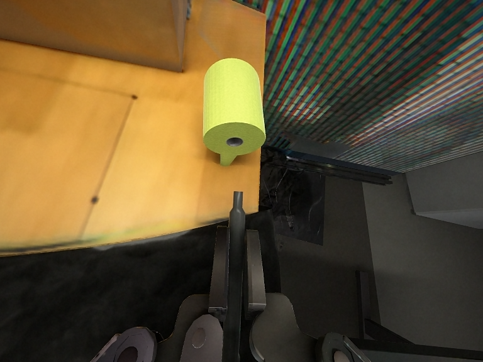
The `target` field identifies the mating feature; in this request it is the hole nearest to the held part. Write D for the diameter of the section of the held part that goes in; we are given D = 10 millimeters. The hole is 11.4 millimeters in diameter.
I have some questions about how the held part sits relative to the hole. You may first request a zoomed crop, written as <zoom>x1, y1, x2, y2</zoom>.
<zoom>180, 90, 330, 240</zoom>
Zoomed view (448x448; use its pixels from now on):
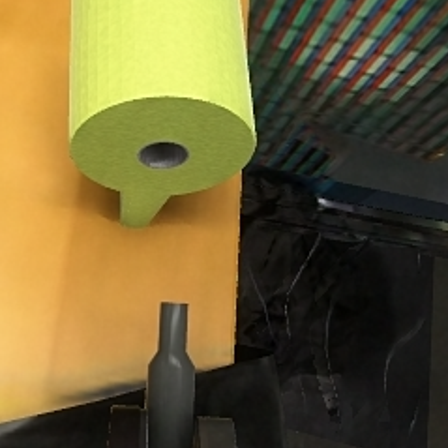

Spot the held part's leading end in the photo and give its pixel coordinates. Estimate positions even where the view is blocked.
(174, 303)

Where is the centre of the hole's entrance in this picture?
(163, 155)

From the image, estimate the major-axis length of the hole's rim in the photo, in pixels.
48 px

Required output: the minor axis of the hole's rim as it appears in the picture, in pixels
25 px

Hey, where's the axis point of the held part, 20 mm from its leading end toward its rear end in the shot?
(169, 399)

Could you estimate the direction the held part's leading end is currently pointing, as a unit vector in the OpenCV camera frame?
[0.05, -0.99, 0.09]

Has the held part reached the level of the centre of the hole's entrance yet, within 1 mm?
No

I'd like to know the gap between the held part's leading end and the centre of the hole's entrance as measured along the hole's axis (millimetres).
36 mm

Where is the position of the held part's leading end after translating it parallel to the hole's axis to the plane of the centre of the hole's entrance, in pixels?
(166, 150)

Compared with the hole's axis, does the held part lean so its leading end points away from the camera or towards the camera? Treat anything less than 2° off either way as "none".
Towards

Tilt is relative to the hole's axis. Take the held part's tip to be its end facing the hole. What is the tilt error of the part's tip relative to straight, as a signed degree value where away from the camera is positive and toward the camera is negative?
-11°

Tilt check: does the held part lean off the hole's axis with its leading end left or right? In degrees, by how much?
Right, 6°

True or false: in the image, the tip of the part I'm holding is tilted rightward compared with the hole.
True

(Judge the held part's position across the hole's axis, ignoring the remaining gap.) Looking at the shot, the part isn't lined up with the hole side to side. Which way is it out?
Right

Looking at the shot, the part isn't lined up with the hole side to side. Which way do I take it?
Left

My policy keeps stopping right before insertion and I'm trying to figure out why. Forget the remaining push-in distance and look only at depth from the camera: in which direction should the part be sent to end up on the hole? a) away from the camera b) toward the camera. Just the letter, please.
a

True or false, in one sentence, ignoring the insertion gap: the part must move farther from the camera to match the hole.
True, it must move farther from the camera.
